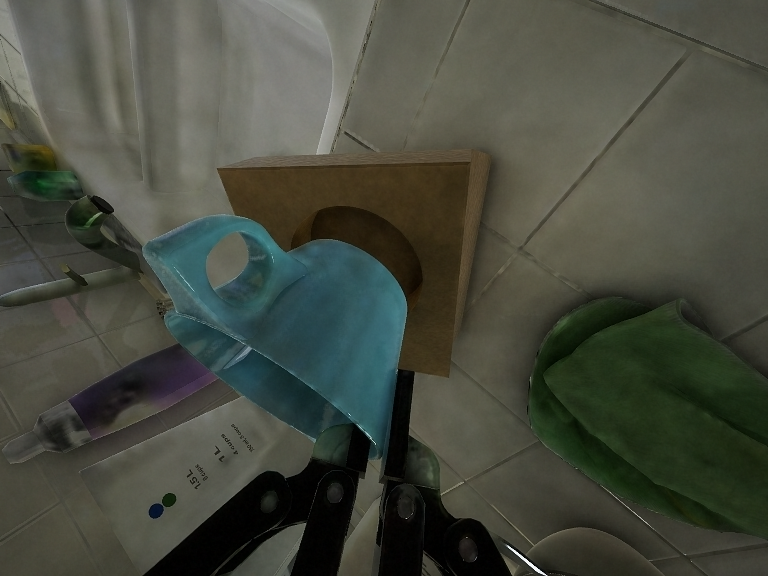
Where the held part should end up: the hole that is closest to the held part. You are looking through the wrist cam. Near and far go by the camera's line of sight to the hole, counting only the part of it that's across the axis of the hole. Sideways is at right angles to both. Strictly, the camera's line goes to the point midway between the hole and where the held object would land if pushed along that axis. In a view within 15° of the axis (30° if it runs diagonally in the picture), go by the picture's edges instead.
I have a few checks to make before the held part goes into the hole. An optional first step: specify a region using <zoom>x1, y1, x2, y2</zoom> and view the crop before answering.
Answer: <zoom>200, 160, 480, 440</zoom>
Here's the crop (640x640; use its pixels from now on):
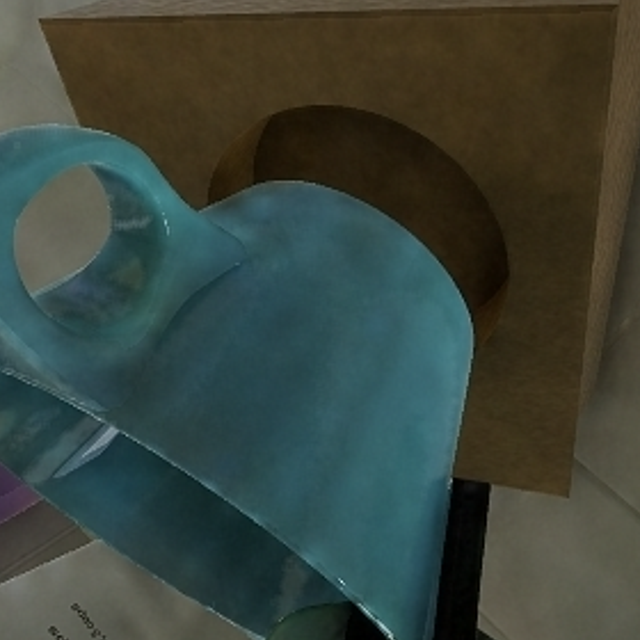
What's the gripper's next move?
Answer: Tilt the held part's tail end 4 degrees to the right and 14 degrees toward the viewer, pivoting on its leading end. Move the held part 3.3 mm to the left. Then guide it straight in.
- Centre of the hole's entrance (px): (351,263)
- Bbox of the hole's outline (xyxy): [206, 104, 508, 381]
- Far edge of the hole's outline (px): (294,353)
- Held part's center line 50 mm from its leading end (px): (214,472)
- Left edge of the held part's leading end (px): (229,214)
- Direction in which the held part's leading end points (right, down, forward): [0.42, -0.66, 0.62]
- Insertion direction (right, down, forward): [0.26, -0.56, 0.78]
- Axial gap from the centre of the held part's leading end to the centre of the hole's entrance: 12.2 mm
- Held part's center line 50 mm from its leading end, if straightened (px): (244,458)
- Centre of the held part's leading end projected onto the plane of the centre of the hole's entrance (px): (362,269)
